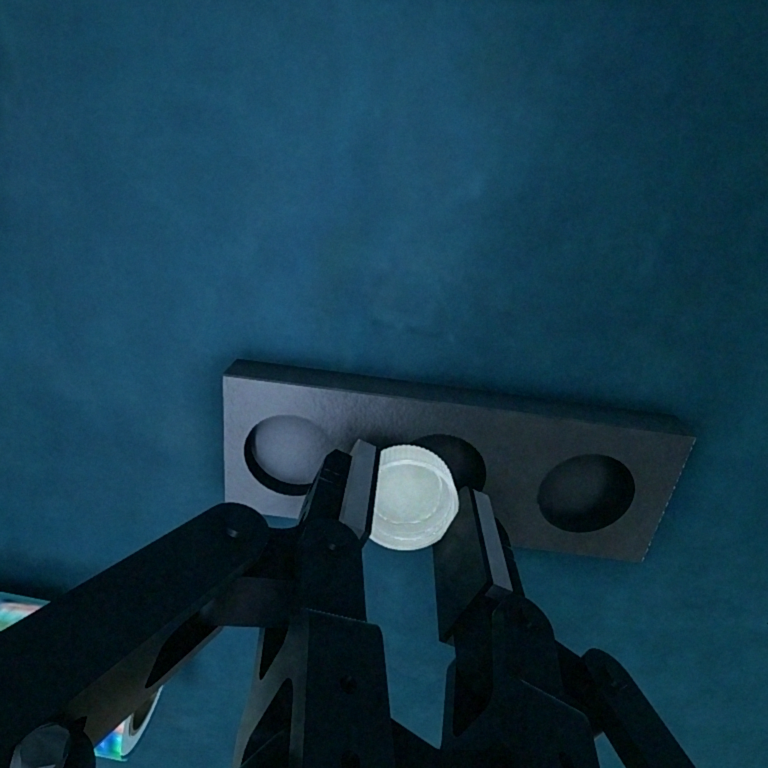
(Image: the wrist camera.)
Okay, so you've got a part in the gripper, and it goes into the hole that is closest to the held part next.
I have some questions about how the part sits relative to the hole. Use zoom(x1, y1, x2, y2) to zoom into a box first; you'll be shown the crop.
zoom(280, 350, 550, 620)
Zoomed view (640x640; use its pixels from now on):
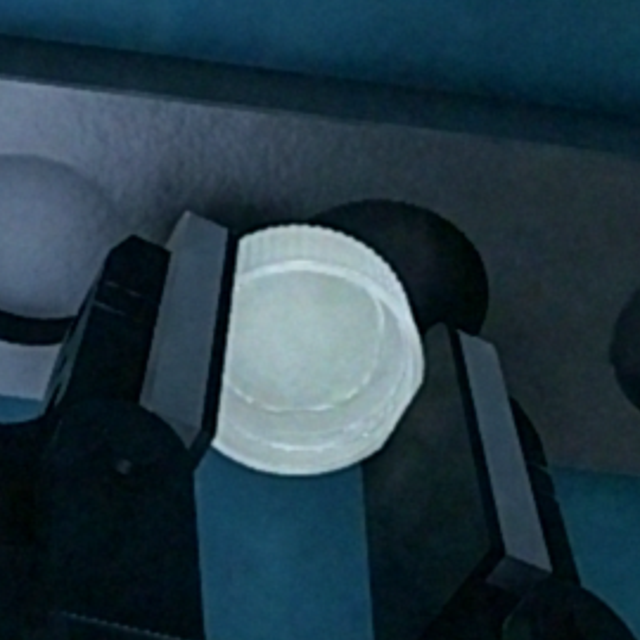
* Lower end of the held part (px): [295, 323]
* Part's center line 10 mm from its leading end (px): [298, 368]
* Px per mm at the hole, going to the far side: 6.3
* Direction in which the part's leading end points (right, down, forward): [0.01, -0.33, 0.94]
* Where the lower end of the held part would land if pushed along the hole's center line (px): [296, 295]
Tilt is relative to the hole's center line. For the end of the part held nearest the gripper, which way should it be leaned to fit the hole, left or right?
left
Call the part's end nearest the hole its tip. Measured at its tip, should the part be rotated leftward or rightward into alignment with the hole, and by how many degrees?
Rightward, 3°
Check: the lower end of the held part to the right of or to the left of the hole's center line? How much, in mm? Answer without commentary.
11 mm left
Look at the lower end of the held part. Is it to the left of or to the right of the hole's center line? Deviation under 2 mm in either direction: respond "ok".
Left
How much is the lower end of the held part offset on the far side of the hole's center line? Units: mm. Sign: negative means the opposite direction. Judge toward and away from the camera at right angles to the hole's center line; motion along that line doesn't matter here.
-1
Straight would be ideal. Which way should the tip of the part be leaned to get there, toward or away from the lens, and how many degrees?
Toward the lens, 4°
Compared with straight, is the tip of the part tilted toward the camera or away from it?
The tip is tilted 4° away from the camera.
